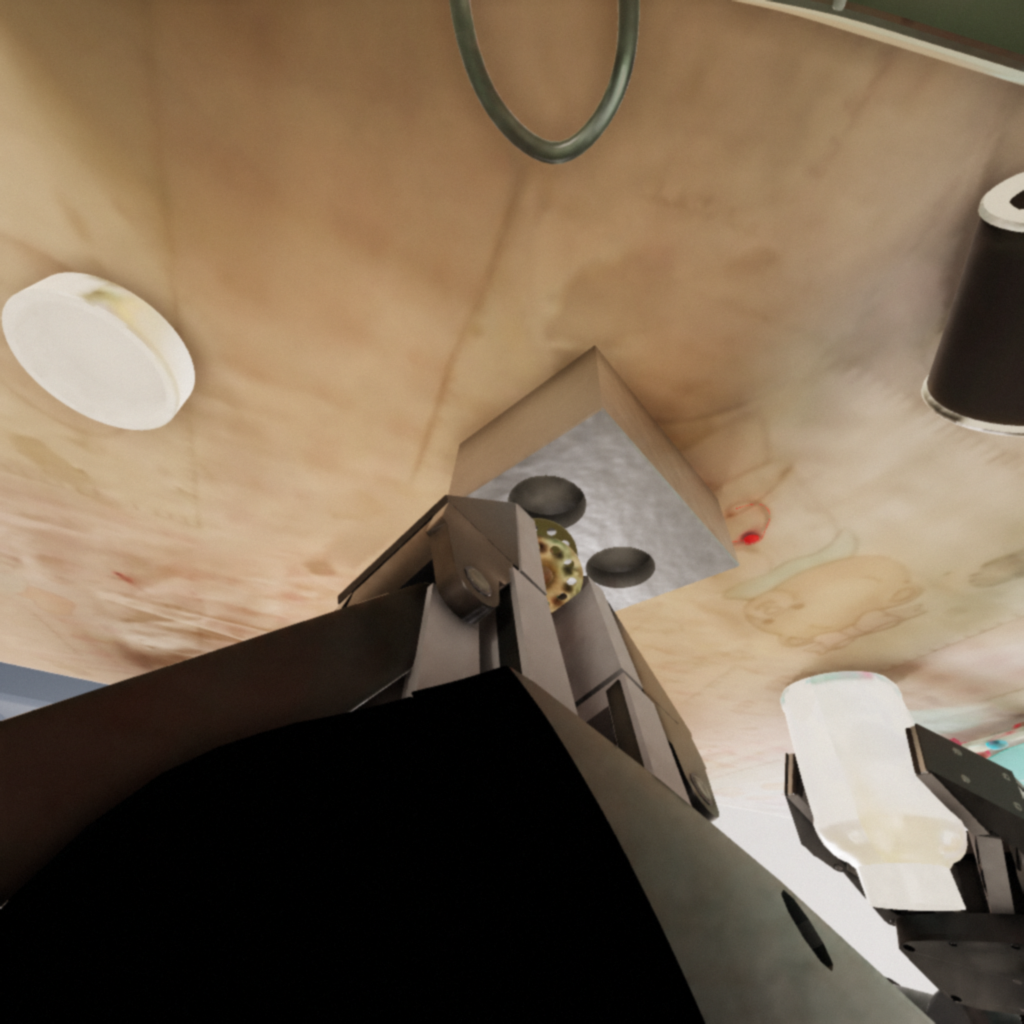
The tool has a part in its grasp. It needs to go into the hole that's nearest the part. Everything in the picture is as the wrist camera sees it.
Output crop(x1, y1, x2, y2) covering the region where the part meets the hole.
crop(410, 450, 580, 620)
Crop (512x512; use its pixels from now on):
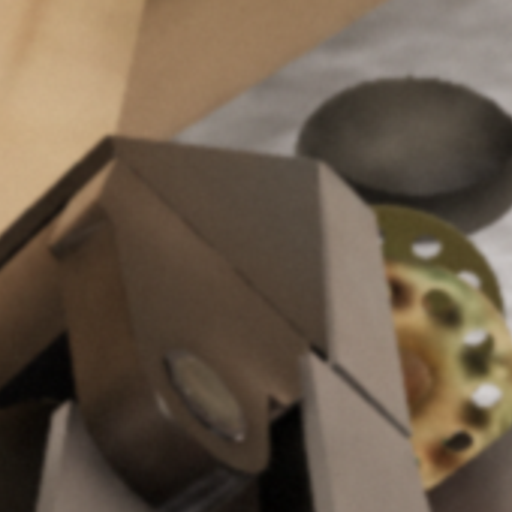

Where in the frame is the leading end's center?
(385, 316)

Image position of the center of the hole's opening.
(412, 165)

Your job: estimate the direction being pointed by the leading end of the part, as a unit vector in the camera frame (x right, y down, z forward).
[0.05, -0.36, 0.93]

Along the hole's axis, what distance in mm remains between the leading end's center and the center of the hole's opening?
18 mm

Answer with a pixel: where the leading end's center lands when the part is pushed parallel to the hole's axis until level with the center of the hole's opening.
(390, 163)

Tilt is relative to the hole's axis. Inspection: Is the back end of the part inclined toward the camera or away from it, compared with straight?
The back end is inclined 25° toward the camera.

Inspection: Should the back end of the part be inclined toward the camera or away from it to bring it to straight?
The back end should be inclined 25° away from the camera.

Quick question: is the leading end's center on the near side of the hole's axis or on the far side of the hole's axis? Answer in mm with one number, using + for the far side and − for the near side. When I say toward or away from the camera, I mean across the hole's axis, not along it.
0
